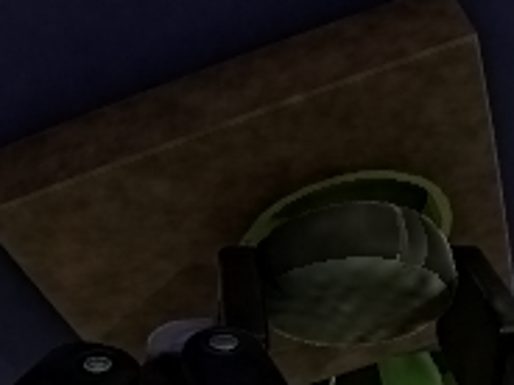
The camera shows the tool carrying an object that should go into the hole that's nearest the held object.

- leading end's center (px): (347, 246)
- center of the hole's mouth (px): (346, 244)
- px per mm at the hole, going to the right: 4.8
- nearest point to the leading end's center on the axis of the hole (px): (351, 258)
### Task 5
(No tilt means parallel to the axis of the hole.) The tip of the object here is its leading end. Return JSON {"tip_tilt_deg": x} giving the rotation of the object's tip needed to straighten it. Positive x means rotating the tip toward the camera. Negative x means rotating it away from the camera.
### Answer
{"tip_tilt_deg": -4}
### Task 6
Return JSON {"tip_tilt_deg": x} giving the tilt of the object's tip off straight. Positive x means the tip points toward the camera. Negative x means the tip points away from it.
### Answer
{"tip_tilt_deg": 4}
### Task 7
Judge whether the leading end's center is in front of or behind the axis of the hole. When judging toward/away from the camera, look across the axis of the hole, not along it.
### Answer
in front
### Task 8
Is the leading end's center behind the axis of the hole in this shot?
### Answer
no
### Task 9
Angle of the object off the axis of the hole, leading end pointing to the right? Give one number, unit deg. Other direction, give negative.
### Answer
9
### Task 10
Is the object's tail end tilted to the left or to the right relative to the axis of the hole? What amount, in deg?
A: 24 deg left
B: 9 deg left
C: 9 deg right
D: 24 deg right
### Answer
B
